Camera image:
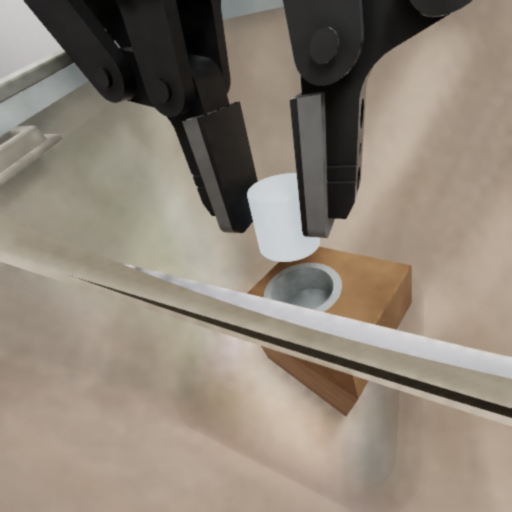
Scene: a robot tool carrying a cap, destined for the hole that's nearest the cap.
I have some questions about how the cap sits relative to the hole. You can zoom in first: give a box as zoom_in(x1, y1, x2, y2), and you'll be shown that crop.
zoom_in(190, 100, 430, 340)
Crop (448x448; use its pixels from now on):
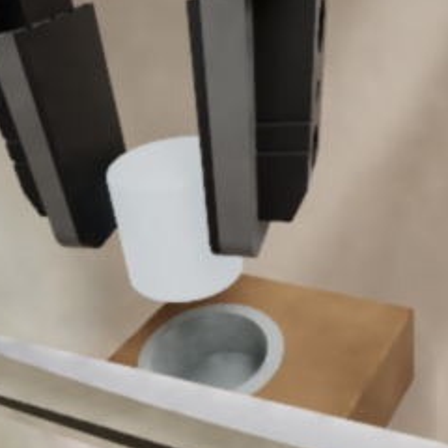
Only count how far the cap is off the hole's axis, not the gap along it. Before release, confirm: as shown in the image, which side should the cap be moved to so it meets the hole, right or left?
Left
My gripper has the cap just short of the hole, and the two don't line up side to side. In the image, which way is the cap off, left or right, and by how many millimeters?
Right, 1.1 mm
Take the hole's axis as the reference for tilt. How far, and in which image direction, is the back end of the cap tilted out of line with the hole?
8° to the right
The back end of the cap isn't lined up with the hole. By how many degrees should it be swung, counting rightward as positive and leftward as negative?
-8°
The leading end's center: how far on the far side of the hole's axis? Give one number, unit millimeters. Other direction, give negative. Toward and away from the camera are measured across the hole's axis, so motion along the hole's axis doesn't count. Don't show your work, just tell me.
1.9
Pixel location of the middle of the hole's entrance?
(207, 351)
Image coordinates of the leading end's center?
(185, 268)
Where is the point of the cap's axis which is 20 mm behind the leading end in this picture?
(171, 178)
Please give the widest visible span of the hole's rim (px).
119 px
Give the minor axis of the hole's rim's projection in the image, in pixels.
81 px
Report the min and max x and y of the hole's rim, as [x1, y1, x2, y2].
[151, 312, 267, 397]
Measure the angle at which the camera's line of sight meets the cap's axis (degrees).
57°
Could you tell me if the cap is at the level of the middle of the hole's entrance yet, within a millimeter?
No
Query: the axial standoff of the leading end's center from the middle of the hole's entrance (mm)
22.3 mm
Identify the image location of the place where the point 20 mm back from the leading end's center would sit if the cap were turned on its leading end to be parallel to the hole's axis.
(157, 182)
